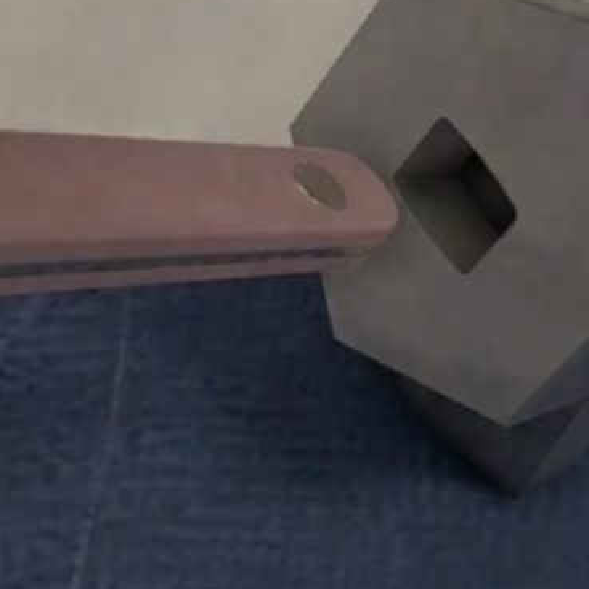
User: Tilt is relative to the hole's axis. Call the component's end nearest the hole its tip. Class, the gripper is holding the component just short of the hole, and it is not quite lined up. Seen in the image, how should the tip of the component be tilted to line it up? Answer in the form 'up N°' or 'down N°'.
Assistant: up 4°

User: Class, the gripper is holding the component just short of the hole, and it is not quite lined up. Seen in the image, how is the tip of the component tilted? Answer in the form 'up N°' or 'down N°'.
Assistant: down 4°

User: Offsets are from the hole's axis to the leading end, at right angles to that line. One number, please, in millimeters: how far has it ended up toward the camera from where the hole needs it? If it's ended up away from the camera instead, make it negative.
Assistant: -0.7 mm

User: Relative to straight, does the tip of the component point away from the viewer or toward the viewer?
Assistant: away

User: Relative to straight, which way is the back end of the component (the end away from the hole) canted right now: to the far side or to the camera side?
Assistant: Camera side

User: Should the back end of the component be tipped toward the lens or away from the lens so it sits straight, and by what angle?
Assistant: Away from the lens, 5°
